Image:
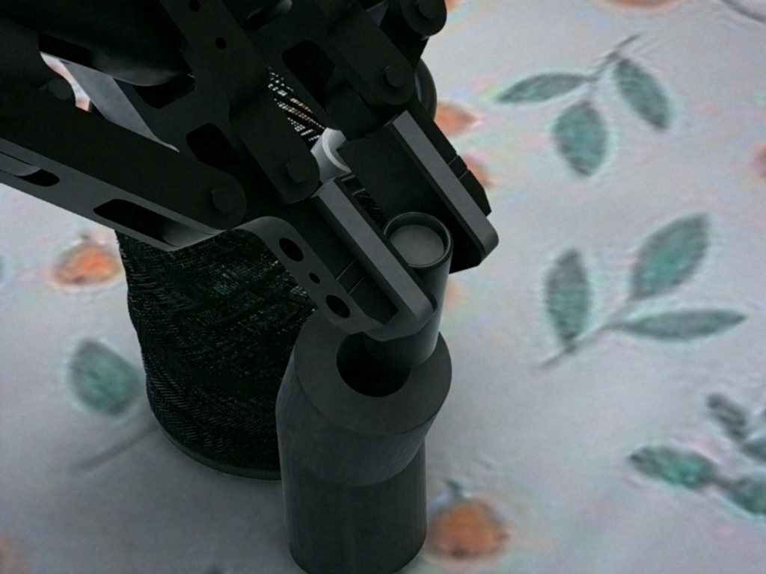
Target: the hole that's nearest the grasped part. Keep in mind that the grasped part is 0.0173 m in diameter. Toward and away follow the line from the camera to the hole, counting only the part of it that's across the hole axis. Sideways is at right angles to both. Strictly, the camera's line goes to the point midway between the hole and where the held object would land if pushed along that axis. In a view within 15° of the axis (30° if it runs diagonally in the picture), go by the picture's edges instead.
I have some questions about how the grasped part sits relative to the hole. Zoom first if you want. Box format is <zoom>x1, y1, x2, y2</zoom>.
<zoom>270, 180, 510, 420</zoom>
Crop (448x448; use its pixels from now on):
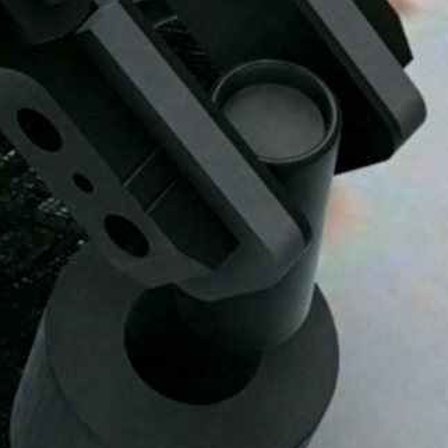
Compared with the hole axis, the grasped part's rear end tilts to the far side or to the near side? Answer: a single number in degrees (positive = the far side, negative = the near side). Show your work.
If it were straight, the grasped part would be seen about 29° from end-on
It's seen about 33° from end-on
Its rear end leans 33 - 29 = 4° to the far side, so its leading end points to the near side
Answer: 4
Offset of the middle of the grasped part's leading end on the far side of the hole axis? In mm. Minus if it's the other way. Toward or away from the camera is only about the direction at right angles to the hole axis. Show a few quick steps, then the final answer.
Leading end at (241, 293), hole at (193, 339)
Gap along the axis ≈ 8.2 mm
Pushed straight in, it lands at (229, 321)
Its miss has a component of 31.2 px to the far side
Scale that way ≈ 6.92 px/mm
Offset = 31.2 / 6.92 = 4.5 mm
Answer: 4.5
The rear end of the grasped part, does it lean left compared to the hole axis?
yes
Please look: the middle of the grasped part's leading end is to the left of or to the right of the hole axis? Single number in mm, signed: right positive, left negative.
3.1
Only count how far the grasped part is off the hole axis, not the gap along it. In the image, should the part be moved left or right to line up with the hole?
Left
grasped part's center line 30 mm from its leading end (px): (266, 157)
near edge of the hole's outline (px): (167, 397)
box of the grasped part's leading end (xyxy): [173, 235, 310, 352]
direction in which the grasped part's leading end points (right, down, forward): [-0.09, 0.56, 0.82]
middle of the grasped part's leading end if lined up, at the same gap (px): (206, 311)
